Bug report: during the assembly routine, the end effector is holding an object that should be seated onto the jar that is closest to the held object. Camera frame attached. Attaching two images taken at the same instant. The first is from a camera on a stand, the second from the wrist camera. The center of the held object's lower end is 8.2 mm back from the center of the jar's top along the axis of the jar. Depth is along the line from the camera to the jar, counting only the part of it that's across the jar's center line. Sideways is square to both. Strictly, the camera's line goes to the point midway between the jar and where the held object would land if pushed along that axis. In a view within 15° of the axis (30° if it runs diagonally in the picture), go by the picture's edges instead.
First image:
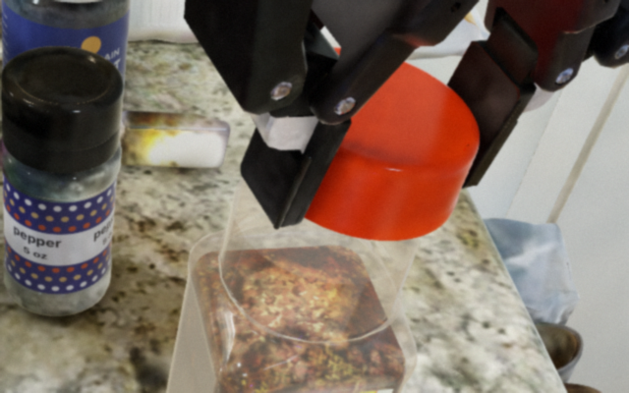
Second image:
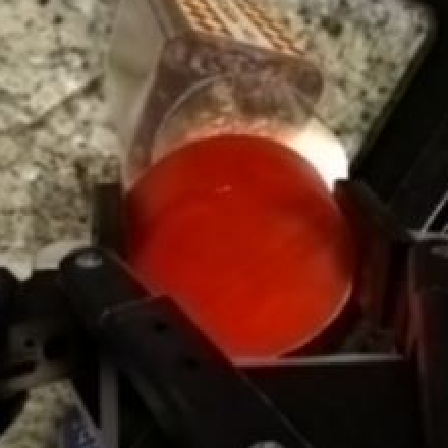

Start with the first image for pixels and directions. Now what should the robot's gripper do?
Tilt the object's rear end 3 degrees left, pivoting on its leading end. Move the object 3.6 mm left and 11.6 mm closer to the camera. Then guide it straight on.
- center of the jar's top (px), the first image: [327, 214]
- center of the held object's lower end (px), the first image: [354, 168]
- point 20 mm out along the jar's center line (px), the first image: [343, 155]
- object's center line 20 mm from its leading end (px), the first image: [376, 108]
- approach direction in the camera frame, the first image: [-0.20, 0.75, 0.63]
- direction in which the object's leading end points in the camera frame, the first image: [-0.25, 0.75, 0.61]
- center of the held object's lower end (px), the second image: [224, 230]
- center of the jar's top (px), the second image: [257, 192]
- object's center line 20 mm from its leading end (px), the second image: [239, 279]
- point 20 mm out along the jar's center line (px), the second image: [280, 236]
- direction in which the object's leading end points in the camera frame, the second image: [-0.08, -0.47, 0.88]
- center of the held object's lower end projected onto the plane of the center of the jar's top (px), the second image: [218, 212]
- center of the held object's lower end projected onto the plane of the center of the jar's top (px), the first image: [347, 191]
